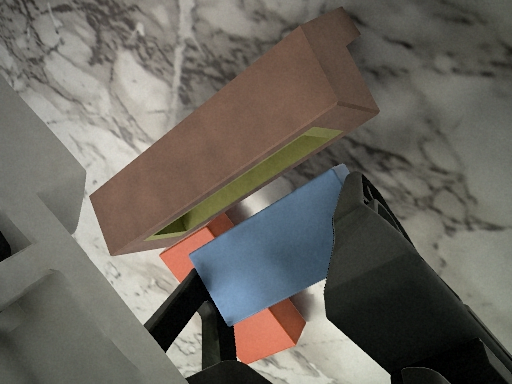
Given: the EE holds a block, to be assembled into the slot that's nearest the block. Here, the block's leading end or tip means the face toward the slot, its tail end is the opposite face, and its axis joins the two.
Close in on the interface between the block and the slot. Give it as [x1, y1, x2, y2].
[150, 70, 460, 380]
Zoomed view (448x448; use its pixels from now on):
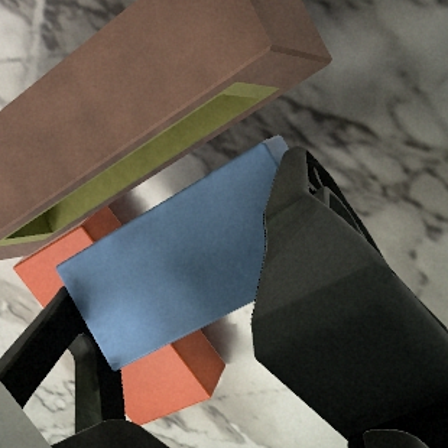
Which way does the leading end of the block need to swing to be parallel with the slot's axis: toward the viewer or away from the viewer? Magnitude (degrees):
9° away
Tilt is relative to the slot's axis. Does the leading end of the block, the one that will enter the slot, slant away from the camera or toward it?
toward
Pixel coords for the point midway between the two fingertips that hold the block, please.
[189, 235]
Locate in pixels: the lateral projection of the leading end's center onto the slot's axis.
[133, 192]
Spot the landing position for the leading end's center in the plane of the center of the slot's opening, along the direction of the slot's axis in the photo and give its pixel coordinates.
[155, 185]
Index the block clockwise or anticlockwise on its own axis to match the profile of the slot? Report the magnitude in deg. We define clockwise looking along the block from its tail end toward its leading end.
6° anticlockwise
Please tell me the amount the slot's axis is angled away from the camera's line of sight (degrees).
75
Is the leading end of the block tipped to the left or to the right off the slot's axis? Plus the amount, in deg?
6° left
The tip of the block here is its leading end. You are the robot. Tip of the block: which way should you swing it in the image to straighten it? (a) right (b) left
a
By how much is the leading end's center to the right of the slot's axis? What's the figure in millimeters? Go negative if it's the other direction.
+5.0
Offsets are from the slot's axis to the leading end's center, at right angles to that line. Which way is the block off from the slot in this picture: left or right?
right
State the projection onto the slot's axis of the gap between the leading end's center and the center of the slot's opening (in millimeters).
4.5
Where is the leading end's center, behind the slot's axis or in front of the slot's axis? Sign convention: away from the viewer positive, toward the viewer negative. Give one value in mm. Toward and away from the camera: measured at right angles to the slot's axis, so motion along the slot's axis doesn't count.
+20.9
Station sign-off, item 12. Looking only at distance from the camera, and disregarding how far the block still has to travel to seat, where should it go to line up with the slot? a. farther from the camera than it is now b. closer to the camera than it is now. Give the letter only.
b
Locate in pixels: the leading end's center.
[163, 202]
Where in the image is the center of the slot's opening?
[124, 173]
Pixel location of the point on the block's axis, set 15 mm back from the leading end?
[195, 259]
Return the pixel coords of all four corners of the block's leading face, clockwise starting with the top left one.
[53, 267], [263, 140], [280, 133], [82, 252]
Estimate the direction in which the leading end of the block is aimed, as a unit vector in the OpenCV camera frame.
[-0.50, -0.86, 0.07]
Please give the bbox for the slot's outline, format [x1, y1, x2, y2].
[3, 94, 261, 239]
